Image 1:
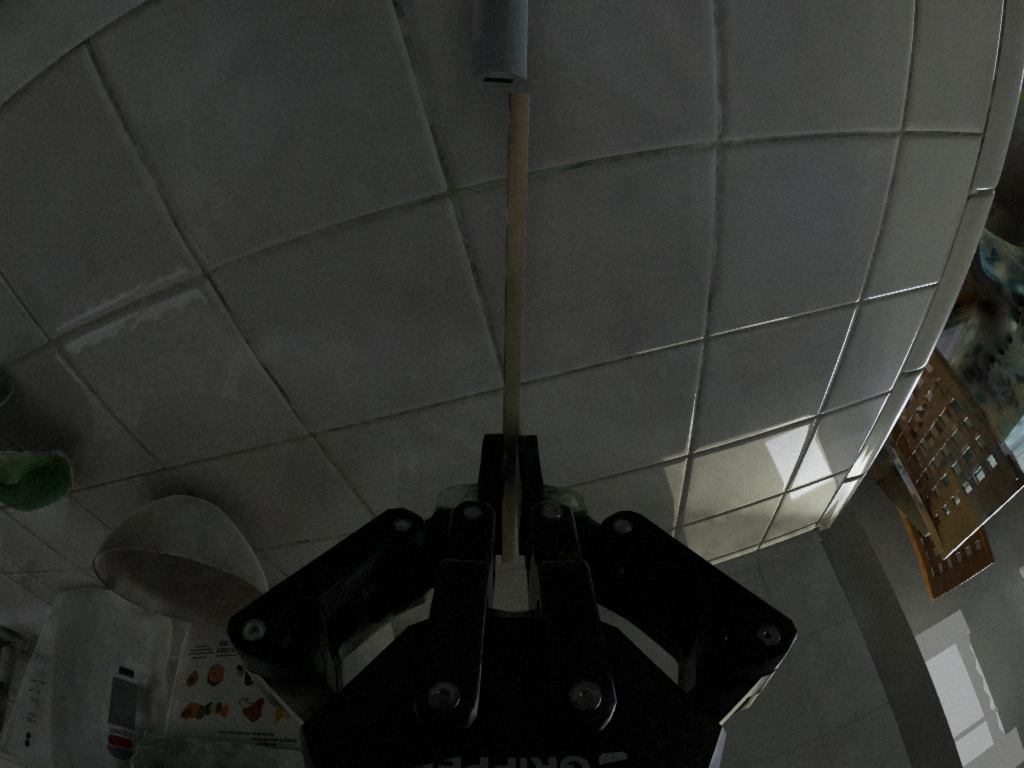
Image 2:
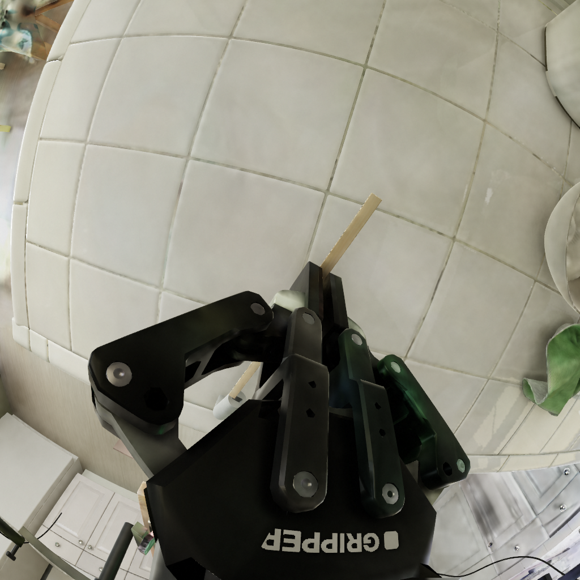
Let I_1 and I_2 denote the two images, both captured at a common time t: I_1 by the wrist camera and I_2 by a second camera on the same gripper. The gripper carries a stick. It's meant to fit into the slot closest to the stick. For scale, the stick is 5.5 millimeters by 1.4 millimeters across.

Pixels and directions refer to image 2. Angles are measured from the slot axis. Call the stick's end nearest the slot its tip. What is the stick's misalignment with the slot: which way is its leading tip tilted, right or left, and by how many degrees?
Left, 2 degrees

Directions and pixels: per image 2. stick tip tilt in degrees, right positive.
-2

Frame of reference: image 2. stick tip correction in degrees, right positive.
2

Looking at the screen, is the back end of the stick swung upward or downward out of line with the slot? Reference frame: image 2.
upward

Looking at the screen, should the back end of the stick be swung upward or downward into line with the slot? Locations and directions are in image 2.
downward

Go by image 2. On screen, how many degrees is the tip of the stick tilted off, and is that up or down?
12°, down

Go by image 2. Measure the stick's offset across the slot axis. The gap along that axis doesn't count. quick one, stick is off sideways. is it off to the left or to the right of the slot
to the left

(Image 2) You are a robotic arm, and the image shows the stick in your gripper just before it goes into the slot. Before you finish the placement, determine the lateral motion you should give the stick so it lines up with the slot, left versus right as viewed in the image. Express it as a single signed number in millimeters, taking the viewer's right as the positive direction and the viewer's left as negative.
+5.7 mm
